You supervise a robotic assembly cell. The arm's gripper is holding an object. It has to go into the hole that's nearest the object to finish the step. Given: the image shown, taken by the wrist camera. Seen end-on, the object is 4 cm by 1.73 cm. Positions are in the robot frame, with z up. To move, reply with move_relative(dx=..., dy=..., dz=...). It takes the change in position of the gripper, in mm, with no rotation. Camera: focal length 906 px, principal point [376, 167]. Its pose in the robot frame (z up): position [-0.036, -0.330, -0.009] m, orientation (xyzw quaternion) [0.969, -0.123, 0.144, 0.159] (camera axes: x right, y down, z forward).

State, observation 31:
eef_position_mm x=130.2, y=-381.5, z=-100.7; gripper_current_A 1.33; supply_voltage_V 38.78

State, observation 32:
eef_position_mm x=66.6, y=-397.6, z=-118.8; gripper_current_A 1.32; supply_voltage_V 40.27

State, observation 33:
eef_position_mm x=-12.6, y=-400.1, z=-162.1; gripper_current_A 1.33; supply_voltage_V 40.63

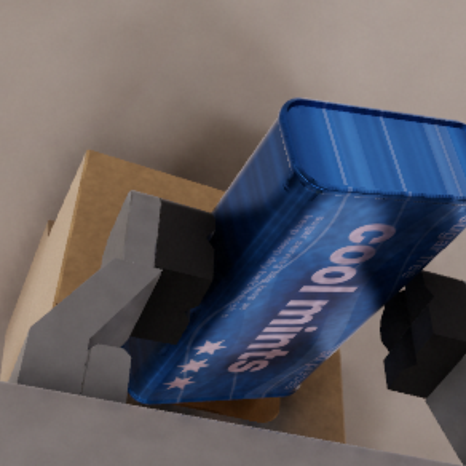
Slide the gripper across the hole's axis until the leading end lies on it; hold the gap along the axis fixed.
move_relative(dx=-3.4, dy=1.6, dz=1.0)
